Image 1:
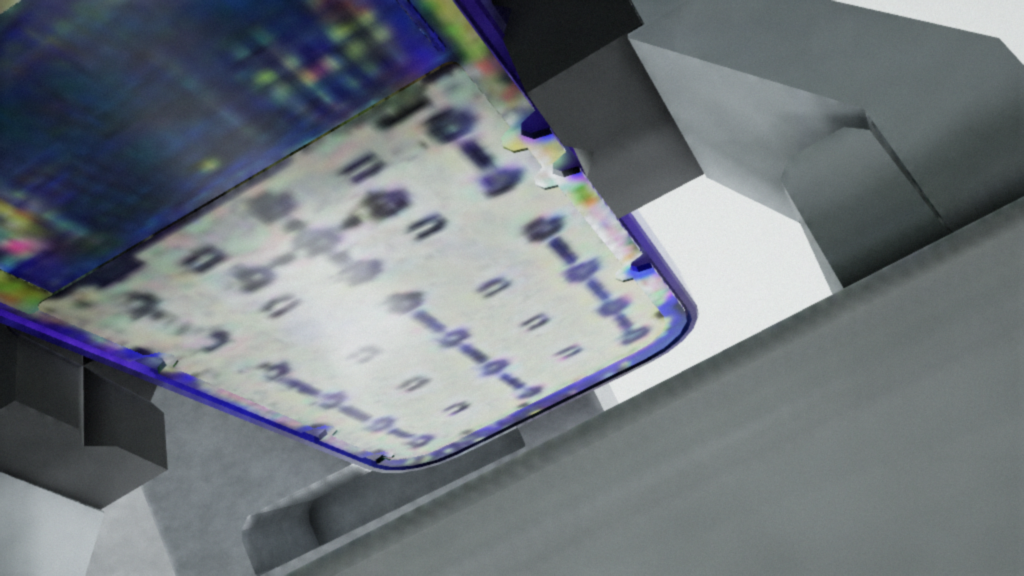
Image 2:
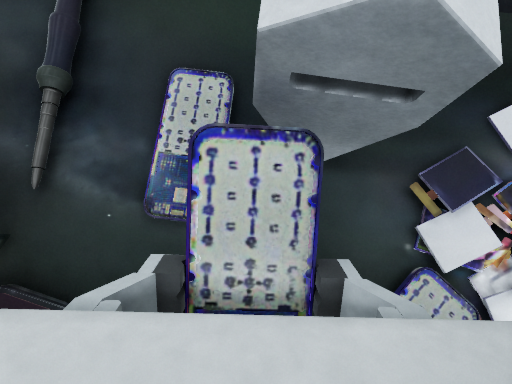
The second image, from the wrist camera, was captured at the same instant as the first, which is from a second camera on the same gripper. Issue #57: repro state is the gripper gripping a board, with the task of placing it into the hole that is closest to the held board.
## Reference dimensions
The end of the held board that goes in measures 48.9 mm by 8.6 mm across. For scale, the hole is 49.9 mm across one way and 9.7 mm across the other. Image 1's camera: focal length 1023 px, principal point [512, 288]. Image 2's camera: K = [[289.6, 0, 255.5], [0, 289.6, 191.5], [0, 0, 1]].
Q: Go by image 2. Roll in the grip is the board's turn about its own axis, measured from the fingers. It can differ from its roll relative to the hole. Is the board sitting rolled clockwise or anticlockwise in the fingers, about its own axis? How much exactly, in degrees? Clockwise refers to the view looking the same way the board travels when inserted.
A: 1.1 degrees clockwise

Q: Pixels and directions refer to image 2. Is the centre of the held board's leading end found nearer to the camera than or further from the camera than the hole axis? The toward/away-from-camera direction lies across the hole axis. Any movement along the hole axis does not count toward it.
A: Nearer

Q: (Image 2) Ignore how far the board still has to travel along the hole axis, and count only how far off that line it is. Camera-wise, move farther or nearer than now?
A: Farther

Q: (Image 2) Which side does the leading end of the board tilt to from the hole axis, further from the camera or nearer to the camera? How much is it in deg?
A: 20.3 degrees nearer

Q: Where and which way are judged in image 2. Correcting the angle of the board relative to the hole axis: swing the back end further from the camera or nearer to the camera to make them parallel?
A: Nearer

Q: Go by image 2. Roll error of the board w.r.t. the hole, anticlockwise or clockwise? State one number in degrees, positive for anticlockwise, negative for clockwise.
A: -1.2

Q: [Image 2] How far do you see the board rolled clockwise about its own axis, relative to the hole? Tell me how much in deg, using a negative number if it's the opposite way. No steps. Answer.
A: 1.2
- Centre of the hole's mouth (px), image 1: [376, 485]
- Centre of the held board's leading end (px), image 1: [545, 386]
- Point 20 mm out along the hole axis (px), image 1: [331, 496]
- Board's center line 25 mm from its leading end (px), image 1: [466, 327]
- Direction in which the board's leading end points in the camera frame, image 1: [0.40, 0.36, 0.84]
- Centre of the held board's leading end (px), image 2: [257, 126]
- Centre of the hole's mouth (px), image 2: [353, 89]
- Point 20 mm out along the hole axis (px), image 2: [351, 137]
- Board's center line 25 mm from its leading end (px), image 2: [254, 193]
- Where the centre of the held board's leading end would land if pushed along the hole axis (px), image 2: [263, 77]
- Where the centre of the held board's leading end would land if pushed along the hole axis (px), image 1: [566, 388]

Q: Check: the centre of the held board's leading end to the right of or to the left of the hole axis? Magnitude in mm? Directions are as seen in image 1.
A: 31 mm right

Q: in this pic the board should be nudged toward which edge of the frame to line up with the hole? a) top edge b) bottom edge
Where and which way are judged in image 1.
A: b

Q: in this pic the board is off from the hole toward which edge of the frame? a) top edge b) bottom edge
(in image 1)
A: a
